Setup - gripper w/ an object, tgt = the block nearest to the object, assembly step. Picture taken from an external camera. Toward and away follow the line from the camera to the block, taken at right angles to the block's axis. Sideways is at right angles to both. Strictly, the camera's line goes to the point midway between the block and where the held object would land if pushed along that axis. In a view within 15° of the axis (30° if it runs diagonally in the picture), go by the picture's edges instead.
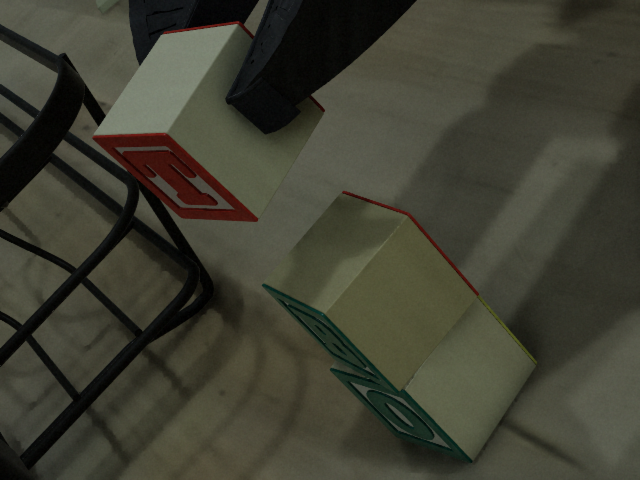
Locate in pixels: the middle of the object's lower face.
(252, 165)
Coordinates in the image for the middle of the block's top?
(332, 249)
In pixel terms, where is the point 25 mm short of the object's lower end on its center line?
(176, 92)
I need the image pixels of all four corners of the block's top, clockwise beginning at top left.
(342, 189), (410, 212), (321, 316), (259, 285)
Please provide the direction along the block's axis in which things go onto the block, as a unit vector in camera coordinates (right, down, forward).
[0.59, 0.64, 0.50]
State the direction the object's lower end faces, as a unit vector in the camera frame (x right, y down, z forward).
[0.61, 0.59, 0.53]
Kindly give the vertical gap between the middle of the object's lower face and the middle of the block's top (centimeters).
2.60 cm
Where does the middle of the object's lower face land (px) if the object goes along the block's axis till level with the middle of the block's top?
(322, 240)
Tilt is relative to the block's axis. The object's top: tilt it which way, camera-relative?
Away from the camera.
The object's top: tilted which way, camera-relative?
Toward the camera.
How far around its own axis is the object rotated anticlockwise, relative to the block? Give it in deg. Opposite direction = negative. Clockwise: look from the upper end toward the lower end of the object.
12.8
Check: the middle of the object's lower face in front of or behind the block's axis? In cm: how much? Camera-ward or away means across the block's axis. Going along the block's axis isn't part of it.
Behind, 0.62 cm
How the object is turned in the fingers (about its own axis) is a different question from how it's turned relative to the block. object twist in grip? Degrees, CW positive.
-5.9°
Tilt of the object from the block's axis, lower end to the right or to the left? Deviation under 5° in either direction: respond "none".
none
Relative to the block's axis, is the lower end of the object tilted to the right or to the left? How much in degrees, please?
Right, 3.0°
